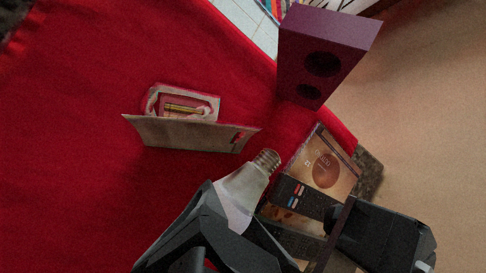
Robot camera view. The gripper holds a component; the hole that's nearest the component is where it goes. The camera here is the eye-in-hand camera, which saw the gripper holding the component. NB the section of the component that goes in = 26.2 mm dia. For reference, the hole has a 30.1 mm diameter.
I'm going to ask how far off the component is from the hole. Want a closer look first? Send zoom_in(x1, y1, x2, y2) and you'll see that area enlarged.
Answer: zoom_in(160, 50, 360, 250)
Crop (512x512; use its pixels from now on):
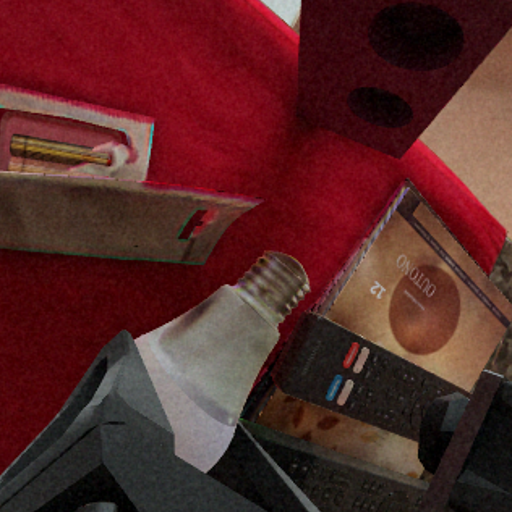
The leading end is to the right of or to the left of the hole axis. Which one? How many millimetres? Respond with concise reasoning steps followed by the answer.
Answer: Leading end at (295, 261), hole at (378, 108)
Gap along the axis ≈ 79.8 mm
Pushed straight in, it lands at (378, 108)
Its miss has a component of 0.2 px to the left
Scale that way ≈ 2.28 px/mm
Offset = 0.2 / 2.28 = 0.1 mm
=> 0.1 mm left
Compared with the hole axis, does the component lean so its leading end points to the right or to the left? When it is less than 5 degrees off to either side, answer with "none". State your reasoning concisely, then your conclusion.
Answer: Leading end at (295, 261)
50 mm back along its center line: (218, 346)
If it were straight, that would be at (240, 362)
The difference has a component of 27.1 px to the left
At about 2.39 px/mm, that's 27.1 / 2.39 = 11.3 mm
Its rear end leans asin(11.3 / 50) = 13° that way, so its leading end points to the right
=> Right
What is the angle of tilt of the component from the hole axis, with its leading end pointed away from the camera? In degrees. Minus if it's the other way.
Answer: +5
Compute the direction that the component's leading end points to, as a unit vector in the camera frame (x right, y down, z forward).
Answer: [0.68, -0.72, 0.09]
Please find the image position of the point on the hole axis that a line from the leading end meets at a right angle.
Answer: (295, 261)
